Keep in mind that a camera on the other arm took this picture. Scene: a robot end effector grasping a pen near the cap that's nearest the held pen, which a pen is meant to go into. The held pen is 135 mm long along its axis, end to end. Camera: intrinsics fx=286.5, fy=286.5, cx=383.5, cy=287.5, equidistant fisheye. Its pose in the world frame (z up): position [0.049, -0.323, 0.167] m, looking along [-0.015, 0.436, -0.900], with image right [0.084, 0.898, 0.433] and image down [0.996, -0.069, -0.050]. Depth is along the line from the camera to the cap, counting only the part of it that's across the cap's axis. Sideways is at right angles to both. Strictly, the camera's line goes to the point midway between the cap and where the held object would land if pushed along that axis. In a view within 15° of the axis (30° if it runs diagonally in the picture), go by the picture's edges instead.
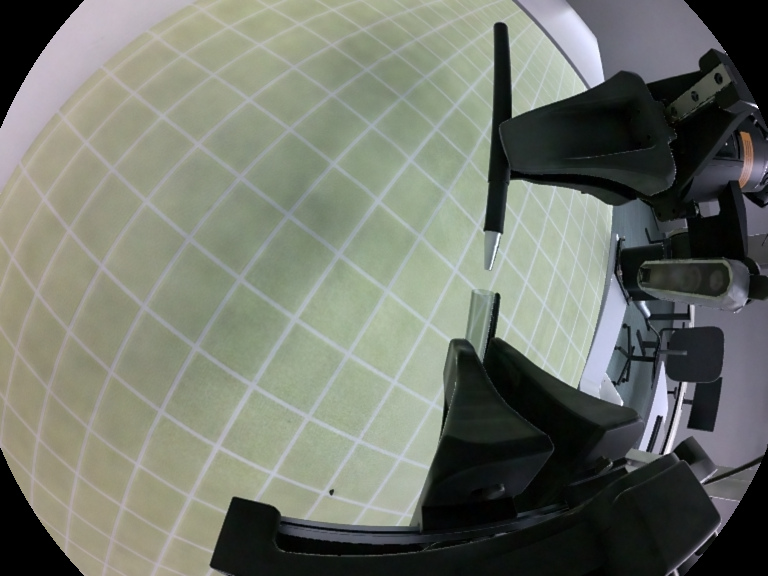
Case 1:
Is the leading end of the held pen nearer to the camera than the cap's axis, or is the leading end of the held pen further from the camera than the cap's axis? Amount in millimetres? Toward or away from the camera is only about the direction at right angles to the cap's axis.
1.5 mm further
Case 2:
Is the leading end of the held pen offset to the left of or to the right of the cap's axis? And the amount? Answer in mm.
0.7 mm right
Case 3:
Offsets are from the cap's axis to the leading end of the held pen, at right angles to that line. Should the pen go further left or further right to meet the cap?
left
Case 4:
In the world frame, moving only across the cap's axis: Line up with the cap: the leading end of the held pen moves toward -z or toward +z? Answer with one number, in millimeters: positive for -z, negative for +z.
-0.4
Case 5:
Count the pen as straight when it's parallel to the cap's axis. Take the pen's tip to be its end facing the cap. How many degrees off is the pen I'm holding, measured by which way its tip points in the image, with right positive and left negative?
-2°
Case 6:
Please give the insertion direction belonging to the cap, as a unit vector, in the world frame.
[0.95, 0.00, -0.30]
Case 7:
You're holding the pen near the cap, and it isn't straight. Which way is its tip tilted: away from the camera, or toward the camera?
toward
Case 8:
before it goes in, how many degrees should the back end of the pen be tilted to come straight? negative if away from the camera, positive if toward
+11°
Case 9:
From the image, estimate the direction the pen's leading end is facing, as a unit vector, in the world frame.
[0.97, -0.16, -0.20]
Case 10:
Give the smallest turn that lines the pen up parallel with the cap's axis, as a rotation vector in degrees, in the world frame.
[3, 6, 9]
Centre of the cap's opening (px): (483, 292)
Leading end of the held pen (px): (487, 270)
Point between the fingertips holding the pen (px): (503, 154)
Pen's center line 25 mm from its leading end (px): (495, 210)
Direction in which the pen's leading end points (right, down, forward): [-0.15, 0.98, 0.10]
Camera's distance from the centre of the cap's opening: 11.9 cm
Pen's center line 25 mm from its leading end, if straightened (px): (493, 208)
